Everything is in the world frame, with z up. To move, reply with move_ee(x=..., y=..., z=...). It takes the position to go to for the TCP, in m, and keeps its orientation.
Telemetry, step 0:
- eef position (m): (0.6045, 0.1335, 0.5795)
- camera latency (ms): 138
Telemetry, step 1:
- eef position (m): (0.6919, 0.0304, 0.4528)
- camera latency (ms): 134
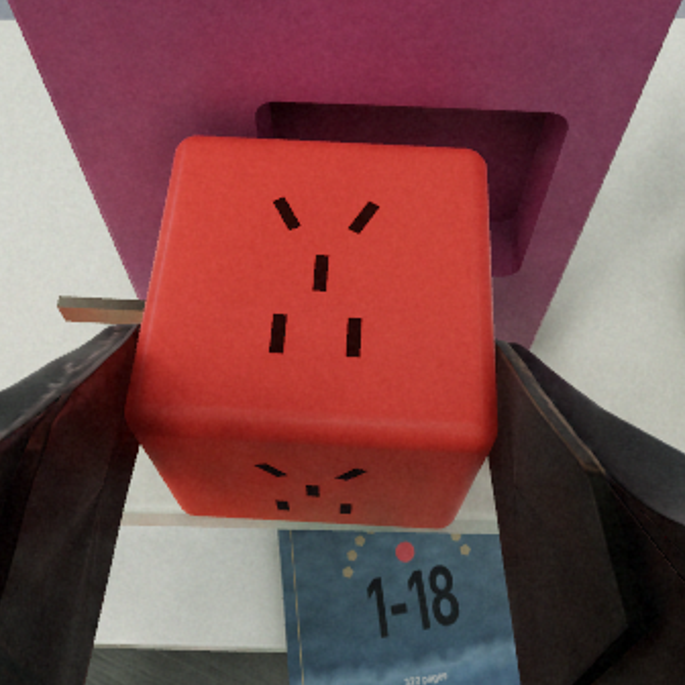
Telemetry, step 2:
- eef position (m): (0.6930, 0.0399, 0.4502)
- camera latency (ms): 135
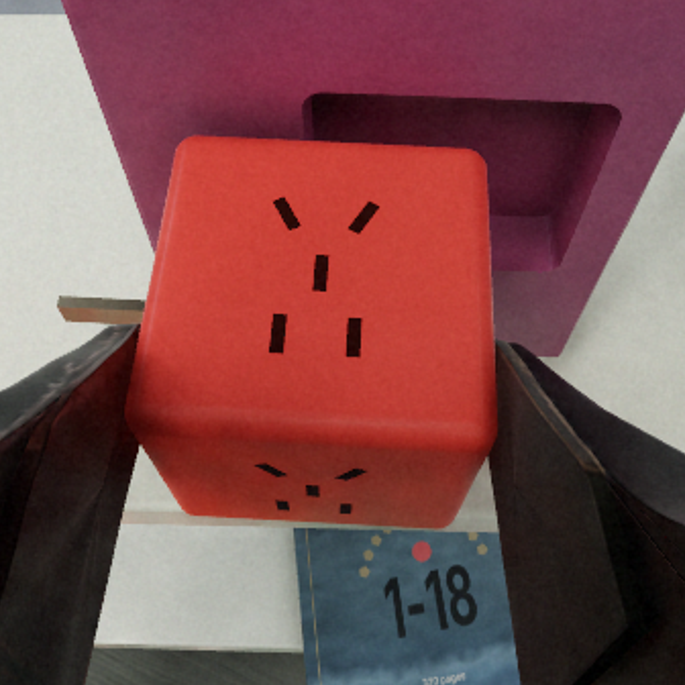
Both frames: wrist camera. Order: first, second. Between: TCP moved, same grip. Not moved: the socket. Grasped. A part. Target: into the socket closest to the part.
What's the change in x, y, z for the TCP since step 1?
(0.0011, 0.0095, -0.0026)
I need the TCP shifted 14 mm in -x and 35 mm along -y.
move_ee(x=0.6790, y=0.0049, z=0.4502)
